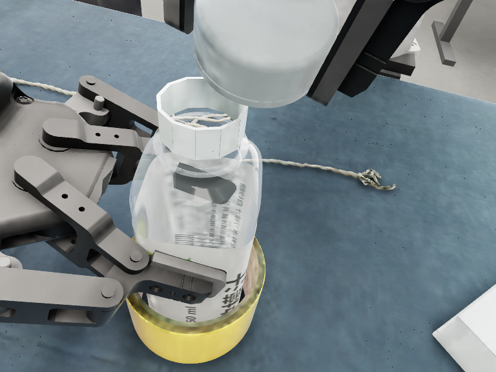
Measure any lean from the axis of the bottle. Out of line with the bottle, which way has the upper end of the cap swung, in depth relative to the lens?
Toward the lens

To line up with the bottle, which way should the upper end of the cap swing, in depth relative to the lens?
Away from the lens

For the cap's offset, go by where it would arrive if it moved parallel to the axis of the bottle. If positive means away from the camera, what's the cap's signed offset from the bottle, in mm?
-8.4 mm

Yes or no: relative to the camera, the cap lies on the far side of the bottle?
No

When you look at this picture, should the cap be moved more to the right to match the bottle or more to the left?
left

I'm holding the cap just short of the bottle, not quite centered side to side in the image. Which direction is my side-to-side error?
Rightward.
